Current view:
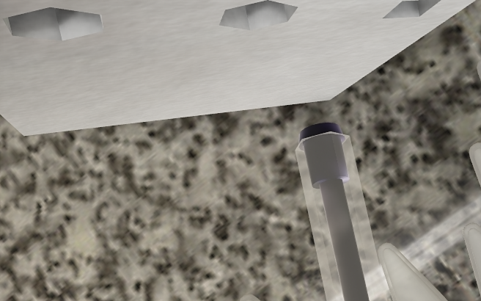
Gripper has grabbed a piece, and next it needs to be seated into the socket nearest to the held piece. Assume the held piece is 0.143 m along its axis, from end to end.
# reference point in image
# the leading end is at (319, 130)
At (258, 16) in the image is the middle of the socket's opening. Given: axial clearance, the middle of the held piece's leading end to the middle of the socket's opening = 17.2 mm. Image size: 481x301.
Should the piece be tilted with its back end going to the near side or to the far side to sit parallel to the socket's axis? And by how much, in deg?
far side, 14°

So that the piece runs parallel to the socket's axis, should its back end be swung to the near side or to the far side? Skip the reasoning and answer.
far side

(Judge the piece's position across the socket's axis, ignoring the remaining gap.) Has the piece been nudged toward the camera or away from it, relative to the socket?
Toward it

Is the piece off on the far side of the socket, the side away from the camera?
No

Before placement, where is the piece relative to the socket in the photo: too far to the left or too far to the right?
It's too far to the right.

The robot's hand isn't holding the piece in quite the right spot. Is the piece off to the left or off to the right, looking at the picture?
It's off to the right.

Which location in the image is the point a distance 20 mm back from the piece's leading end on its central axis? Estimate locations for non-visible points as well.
(349, 265)

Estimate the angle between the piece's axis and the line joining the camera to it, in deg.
69°

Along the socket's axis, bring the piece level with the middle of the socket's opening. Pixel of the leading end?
(294, 8)
